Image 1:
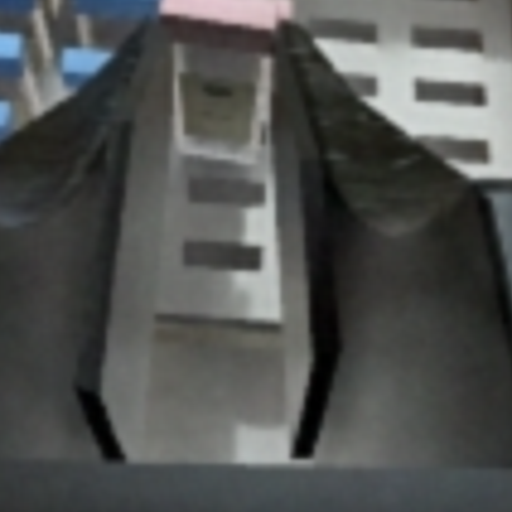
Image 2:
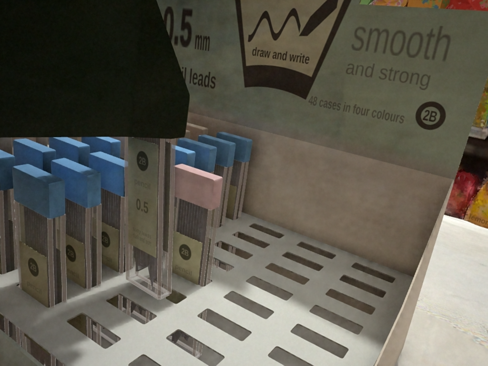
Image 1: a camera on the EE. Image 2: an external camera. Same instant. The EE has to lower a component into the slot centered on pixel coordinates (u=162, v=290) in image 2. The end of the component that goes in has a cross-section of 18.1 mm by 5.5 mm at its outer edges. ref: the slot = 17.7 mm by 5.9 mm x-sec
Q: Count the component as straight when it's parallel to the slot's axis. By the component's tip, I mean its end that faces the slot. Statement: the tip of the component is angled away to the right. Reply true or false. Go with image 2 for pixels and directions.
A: true

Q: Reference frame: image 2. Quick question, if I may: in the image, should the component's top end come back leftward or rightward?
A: It should come back 3° rightward.

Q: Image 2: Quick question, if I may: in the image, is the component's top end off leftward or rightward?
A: It is off 3° leftward.

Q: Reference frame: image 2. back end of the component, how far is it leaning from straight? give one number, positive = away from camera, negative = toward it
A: +3°

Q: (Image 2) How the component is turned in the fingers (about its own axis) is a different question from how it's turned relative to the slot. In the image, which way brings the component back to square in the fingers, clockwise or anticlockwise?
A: anticlockwise

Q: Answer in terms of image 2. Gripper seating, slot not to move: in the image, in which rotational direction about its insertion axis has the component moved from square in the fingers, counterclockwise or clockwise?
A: Clockwise

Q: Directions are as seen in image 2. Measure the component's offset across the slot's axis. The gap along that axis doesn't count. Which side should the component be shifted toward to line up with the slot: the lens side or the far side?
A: the far side

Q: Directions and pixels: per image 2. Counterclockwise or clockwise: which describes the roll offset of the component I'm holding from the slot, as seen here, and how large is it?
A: Clockwise, 6°.

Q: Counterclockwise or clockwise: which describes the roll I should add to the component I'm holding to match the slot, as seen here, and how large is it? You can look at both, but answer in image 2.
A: Counterclockwise, 6°.

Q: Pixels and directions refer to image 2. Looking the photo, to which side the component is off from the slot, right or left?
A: Left
